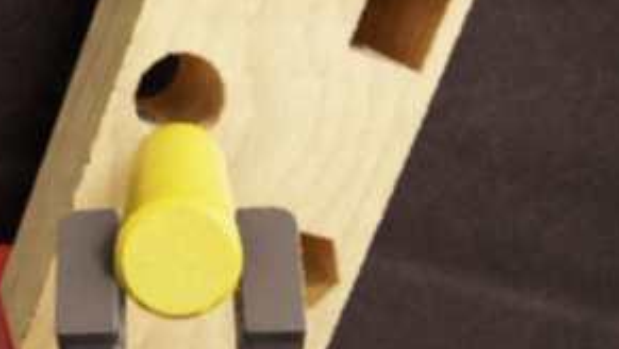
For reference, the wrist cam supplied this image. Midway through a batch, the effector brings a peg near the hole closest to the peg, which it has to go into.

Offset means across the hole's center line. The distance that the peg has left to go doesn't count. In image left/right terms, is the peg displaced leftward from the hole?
Yes

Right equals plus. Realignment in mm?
2.0 mm

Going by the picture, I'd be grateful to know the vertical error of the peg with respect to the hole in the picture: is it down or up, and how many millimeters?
Down, 10.1 mm

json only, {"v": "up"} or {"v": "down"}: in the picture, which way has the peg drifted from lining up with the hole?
{"v": "down"}

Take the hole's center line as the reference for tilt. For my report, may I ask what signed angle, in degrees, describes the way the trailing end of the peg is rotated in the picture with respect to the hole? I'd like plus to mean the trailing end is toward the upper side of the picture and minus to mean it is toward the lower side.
+7°

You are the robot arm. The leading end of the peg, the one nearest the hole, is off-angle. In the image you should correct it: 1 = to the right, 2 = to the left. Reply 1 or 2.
2

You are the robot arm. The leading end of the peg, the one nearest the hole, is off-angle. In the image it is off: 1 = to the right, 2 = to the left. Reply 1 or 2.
1

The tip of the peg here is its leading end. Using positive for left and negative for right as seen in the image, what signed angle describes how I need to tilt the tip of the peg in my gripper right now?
15°
